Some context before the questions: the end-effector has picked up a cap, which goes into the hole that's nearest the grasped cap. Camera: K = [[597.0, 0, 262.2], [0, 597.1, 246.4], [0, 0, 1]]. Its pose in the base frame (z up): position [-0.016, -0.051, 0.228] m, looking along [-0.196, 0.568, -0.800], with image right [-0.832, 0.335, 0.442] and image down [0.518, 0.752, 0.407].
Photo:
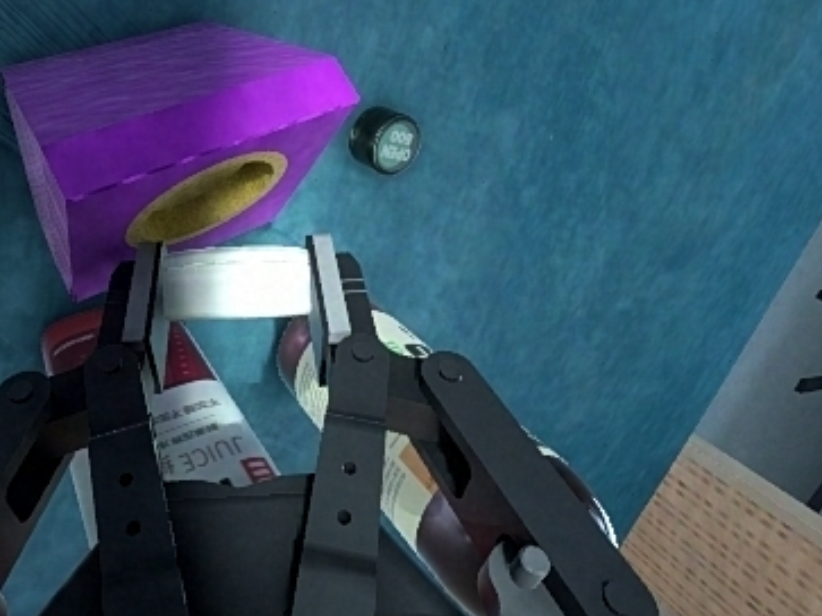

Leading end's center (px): (235, 254)
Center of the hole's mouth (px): (208, 203)
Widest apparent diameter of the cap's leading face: 146 px
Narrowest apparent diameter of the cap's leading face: 14 px
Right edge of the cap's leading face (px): (308, 251)
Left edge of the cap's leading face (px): (163, 257)
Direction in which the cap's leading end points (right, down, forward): [-0.05, -0.99, 0.11]
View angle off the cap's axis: 85°
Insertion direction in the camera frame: [-0.47, -0.86, 0.20]
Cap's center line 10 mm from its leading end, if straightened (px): (252, 285)
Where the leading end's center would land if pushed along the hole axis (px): (208, 203)
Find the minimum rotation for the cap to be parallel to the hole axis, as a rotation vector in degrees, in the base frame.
[9, -18, 16]
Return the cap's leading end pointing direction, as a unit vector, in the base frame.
[-0.50, -0.70, -0.51]
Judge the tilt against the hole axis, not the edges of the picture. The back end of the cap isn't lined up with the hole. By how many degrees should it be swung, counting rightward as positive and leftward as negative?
+26°
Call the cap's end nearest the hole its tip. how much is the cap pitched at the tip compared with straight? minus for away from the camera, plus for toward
+6°
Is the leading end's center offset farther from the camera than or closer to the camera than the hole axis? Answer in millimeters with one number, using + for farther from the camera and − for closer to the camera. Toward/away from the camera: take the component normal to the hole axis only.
0.0
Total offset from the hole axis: 0.1 mm
